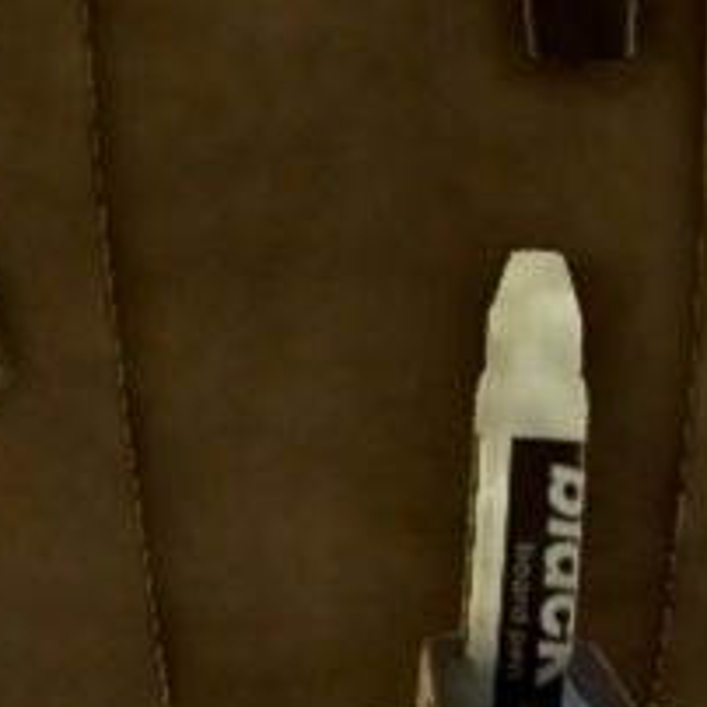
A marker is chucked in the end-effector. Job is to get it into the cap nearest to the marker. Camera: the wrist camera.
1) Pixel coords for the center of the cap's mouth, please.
(581, 54)
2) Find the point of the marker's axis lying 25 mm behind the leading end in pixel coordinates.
(531, 414)
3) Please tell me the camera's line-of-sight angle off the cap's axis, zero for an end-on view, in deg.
88.3°
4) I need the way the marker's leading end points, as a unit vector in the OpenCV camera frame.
[0.04, -0.99, -0.15]
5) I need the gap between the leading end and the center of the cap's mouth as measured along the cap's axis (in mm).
31.8 mm
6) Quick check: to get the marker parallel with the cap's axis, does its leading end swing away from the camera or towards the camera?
towards
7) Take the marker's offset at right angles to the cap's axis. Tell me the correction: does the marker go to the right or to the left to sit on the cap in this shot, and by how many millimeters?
To the right, 7.1 millimeters
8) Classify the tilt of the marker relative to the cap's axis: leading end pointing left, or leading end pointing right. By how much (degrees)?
right, 1.4°
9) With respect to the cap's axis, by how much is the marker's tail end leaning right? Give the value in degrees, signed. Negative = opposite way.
-1.4
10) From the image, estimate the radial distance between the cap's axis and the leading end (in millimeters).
7.4 mm
